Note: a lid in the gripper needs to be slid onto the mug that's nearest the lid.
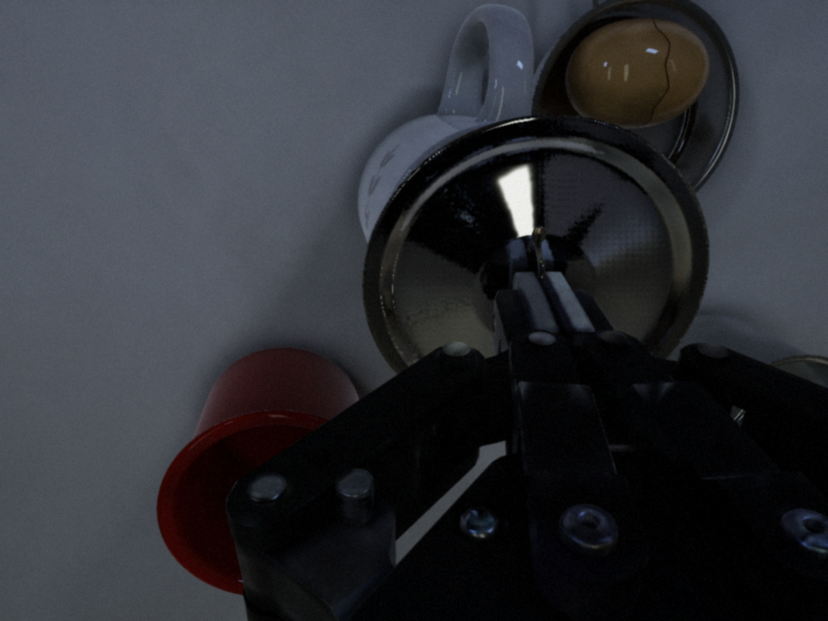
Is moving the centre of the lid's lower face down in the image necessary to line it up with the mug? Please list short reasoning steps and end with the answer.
Leading end at (531, 285), mug at (498, 249)
Gap along the axis ≈ 28.5 mm
Pushed straight on, it lands at (502, 259)
Its miss has a component of 10.9 px down in the image
Scale that way ≈ 2.86 px/mm
Offset = 10.9 / 2.86 = 3.8 mm
=> no

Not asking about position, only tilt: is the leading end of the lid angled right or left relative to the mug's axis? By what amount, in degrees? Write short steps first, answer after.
Leading end at (531, 285)
10 mm back along its center line: (537, 301)
If it were straight, that would be at (544, 295)
The difference has a component of 5.6 px left
At about 3.41 px/mm, that's 5.6 / 3.41 = 1.6 mm
Its rear end leans asin(1.6 / 10) = 9° that way, so its leading end points right
=> right, 9 deg

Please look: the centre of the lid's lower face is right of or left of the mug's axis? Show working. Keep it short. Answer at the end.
Leading end at (531, 285), mug at (498, 249)
Gap along the axis ≈ 28.5 mm
Pushed straight on, it lands at (502, 259)
Its miss has a component of 5.5 px right
Scale that way ≈ 2.84 px/mm
Offset = 5.5 / 2.84 = 1.9 mm
=> right

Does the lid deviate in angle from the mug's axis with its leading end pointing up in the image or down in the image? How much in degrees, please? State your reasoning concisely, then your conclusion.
Leading end at (531, 285)
10 mm back along its center line: (537, 301)
If it were straight, that would be at (544, 295)
The difference has a component of 5.7 px down in the image
At about 3.38 px/mm, that's 5.7 / 3.38 = 1.7 mm
Its rear end leans asin(1.7 / 10) = 10° that way, so its leading end points up in the image
=> up, 10 deg
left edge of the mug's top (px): (377, 254)
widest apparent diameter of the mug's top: 244 px
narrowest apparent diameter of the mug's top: 224 px
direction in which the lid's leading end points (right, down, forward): [0.01, -0.50, 0.87]
